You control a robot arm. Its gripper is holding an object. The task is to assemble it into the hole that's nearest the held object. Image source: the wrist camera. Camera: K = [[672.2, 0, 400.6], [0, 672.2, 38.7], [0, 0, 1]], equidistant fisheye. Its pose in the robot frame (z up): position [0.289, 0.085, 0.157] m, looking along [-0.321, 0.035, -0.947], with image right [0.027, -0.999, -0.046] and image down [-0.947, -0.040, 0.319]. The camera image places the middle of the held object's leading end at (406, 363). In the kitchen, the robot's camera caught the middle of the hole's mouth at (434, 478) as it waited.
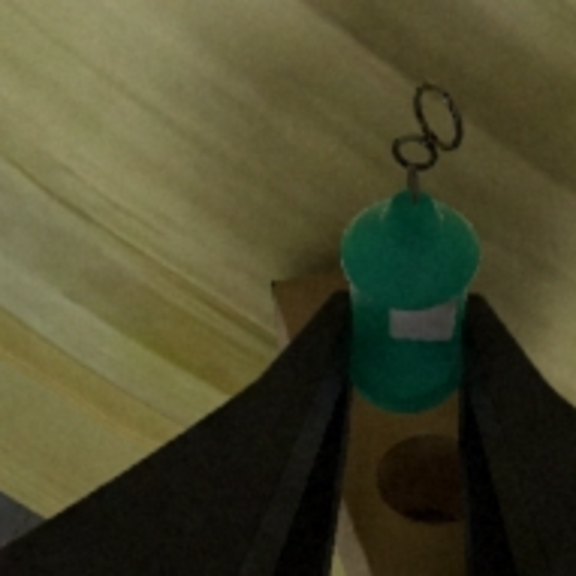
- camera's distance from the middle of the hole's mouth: 14.1 cm
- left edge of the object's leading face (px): (347, 358)
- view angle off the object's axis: 29°
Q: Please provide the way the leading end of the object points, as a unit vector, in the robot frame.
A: [-0.97, 0.00, -0.25]
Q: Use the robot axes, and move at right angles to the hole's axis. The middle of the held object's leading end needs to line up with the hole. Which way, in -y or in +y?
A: -y
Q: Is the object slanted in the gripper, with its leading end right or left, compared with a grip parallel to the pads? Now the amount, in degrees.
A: 0°
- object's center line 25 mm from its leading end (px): (409, 275)
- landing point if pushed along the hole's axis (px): (400, 479)
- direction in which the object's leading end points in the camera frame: [-0.01, 0.83, 0.55]
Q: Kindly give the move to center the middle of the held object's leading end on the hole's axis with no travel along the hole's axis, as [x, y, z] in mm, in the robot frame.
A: [0.0, -6.6, -0.6]
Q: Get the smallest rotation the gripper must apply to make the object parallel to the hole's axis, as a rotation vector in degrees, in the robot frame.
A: [0, 15, 0]
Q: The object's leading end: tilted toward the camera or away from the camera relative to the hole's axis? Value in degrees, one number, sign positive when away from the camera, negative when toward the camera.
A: +15
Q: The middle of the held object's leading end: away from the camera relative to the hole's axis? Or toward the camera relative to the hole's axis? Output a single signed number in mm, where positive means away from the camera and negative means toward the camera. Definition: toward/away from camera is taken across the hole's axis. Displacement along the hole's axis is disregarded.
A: -0.8
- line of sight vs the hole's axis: 34°
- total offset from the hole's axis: 6.7 mm
